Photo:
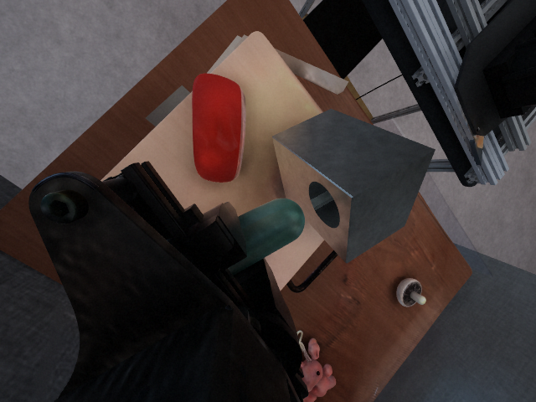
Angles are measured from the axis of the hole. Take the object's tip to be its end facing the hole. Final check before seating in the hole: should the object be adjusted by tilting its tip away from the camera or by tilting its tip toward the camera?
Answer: It should be adjusted by tilting its tip 12.5° away from the camera.
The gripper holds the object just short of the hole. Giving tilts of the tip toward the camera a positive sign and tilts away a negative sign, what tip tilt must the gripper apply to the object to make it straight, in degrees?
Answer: -12.5°
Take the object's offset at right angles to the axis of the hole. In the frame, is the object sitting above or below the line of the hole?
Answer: Above
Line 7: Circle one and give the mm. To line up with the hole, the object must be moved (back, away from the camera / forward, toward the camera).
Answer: Back, away from the camera, 2 mm
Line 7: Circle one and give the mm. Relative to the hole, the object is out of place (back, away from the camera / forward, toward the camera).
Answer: Forward, toward the camera, 2 mm
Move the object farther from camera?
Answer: Yes
